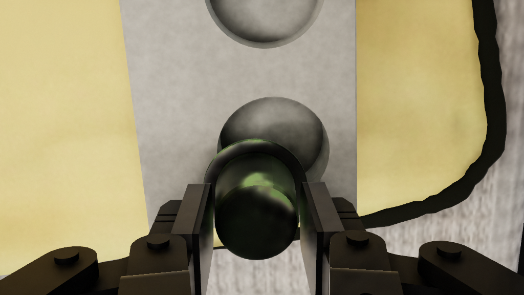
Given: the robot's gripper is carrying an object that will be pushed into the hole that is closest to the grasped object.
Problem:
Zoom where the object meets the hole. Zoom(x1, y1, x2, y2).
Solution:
zoom(90, 25, 360, 295)
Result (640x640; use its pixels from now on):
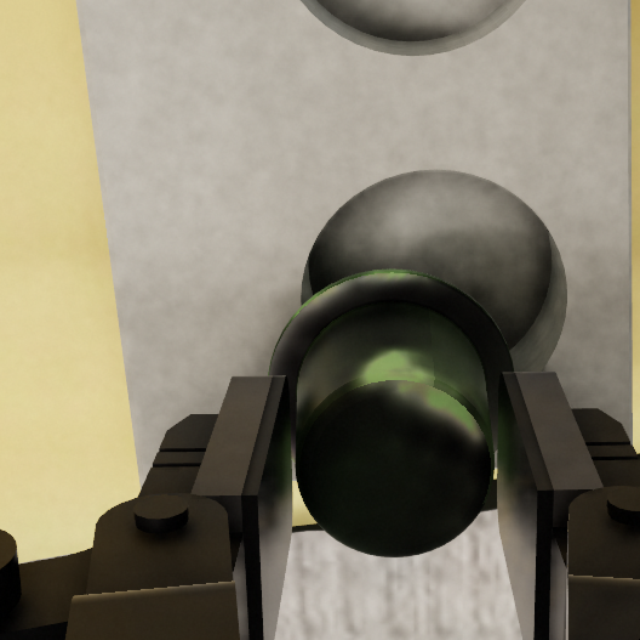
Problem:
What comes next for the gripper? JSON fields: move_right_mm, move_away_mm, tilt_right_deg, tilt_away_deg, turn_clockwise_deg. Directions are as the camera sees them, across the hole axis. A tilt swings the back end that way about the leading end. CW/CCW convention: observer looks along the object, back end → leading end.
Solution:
{"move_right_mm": 6.6, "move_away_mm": -11.9, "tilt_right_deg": -1, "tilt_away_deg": 1, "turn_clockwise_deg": 0}
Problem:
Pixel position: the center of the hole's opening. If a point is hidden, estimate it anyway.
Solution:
(434,300)
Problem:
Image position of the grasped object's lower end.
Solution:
(391,387)
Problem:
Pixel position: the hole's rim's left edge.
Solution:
(301,308)
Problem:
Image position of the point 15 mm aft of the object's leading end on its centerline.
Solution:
(393,428)
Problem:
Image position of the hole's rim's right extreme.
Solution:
(567,293)
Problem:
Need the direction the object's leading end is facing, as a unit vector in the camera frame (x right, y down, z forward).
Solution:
[-0.03, -0.27, 0.96]
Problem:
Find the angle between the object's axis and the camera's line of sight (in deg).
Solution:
20.4
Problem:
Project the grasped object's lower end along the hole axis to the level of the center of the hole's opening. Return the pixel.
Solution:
(391,384)
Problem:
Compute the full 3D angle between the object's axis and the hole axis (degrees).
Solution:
1.6
